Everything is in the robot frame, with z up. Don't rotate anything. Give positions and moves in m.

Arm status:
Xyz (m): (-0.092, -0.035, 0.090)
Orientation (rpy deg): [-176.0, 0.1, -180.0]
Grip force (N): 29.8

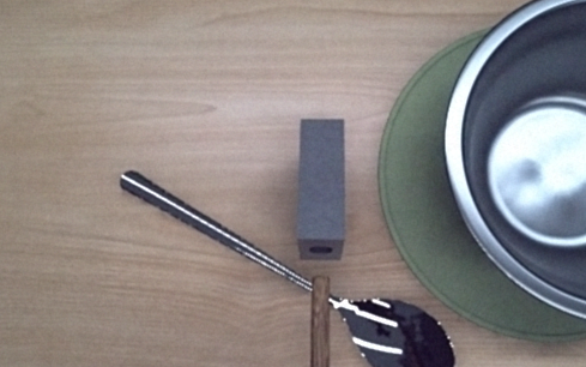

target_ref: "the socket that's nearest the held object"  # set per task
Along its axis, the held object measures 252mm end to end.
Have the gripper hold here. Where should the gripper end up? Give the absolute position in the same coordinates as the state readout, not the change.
(-0.092, -0.035, 0.090)
